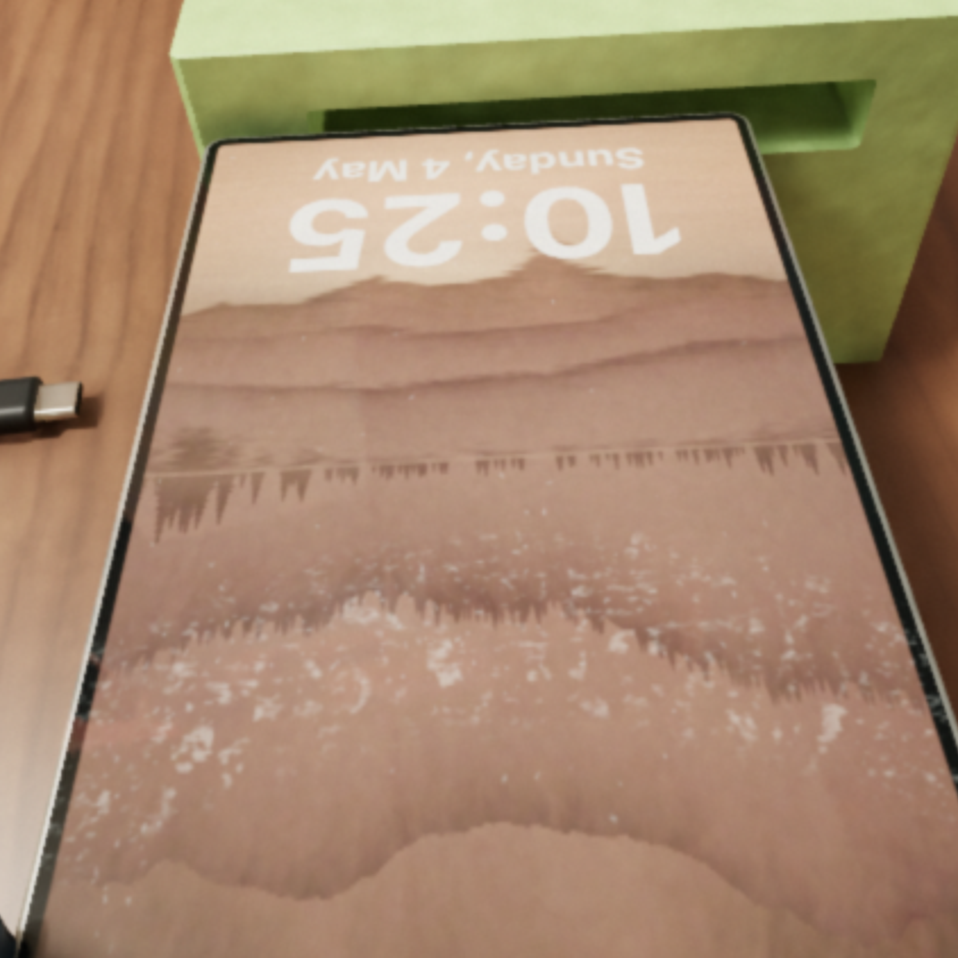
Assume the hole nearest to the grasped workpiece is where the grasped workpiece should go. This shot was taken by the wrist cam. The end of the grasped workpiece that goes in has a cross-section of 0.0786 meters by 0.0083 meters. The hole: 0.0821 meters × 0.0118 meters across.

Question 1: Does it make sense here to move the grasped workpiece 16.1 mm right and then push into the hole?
No. Tilt the grasped workpiece's tail end 2.1° away from the camera, pivoting on its leading end. Then make that move, and slide it straight in.
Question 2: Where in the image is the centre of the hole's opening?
(590, 130)
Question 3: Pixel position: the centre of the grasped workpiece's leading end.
(482, 145)
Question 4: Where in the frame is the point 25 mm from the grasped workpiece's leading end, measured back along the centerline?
(485, 254)
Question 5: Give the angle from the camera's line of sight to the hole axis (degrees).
35.7°
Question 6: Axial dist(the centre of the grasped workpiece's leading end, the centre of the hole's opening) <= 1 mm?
yes
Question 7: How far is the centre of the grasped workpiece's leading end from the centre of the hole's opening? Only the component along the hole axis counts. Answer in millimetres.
0.8 mm
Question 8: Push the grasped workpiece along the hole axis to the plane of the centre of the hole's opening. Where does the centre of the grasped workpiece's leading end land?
(482, 142)
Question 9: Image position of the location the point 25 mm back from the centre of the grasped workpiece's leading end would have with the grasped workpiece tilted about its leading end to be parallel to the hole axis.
(488, 259)
